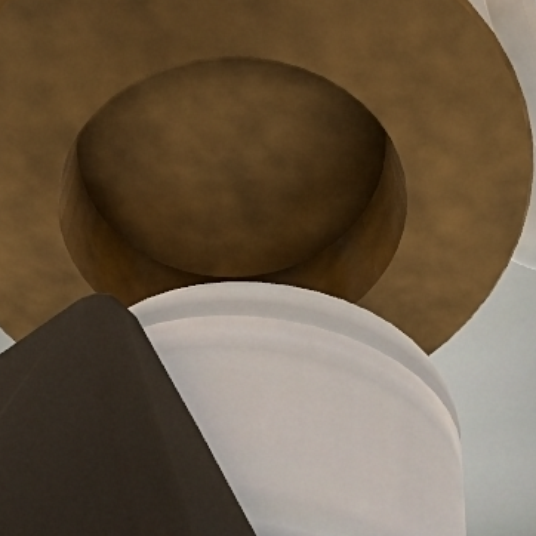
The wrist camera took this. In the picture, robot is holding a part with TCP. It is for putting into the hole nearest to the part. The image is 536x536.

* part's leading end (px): [262, 413]
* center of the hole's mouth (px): [232, 219]
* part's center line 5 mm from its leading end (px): [254, 460]
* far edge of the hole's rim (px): [238, 346]
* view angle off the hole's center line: 35.4°
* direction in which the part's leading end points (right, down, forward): [0.21, -0.55, 0.81]
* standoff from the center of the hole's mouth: 19.8 mm
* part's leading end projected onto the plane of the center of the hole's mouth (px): [255, 266]

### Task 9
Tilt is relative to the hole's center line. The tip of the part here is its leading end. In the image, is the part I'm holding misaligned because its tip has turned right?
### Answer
Yes

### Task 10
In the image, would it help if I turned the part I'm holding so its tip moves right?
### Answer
No

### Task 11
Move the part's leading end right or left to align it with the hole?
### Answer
left

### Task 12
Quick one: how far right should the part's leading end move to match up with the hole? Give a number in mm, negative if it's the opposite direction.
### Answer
-2.1

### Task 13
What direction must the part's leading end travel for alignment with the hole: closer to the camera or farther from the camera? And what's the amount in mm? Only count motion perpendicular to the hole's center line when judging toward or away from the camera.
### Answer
closer, 6.0 mm

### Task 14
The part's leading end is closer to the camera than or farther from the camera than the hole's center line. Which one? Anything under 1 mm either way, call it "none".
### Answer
farther
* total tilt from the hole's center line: 8.5°
